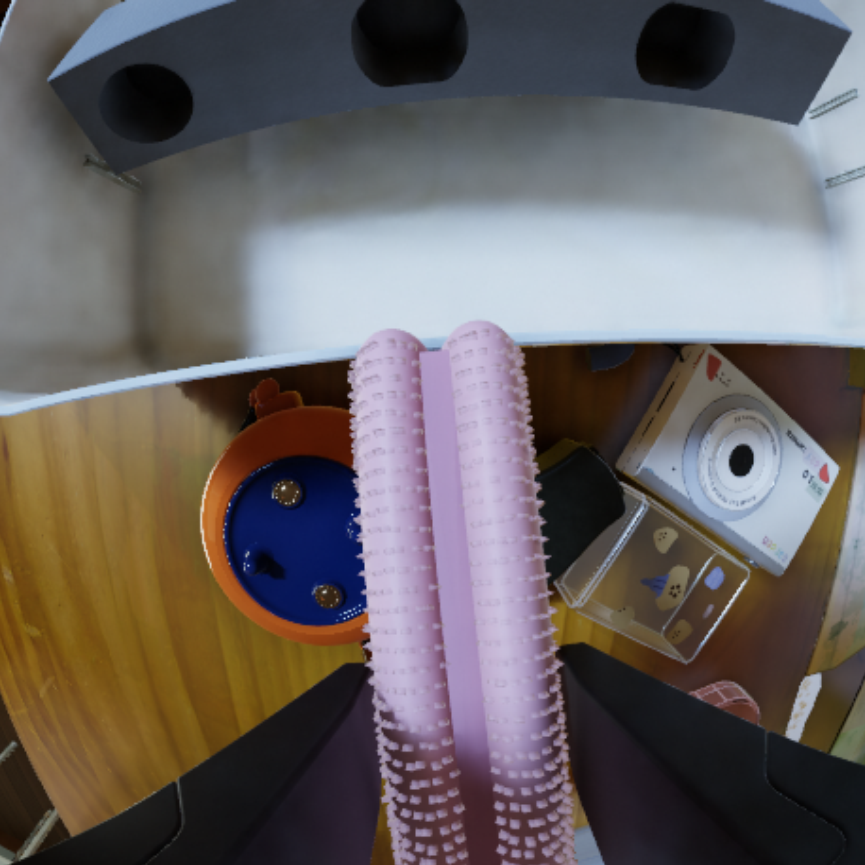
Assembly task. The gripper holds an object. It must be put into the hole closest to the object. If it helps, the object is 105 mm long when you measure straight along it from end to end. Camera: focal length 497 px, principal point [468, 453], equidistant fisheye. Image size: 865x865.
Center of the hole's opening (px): [409, 40]
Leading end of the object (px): [434, 342]
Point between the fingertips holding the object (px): [452, 689]
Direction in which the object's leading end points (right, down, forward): [-0.10, -0.96, 0.24]
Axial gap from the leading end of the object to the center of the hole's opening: 89.7 mm
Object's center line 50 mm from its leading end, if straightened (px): [468, 684]
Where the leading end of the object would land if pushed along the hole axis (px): [412, 51]
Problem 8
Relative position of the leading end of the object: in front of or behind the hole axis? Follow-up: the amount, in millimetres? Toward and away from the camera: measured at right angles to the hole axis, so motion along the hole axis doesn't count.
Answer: Behind, 3.6 mm
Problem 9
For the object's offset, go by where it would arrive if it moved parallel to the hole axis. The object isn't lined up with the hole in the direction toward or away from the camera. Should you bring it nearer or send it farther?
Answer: Nearer
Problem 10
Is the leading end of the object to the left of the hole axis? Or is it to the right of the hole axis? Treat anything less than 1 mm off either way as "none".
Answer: none
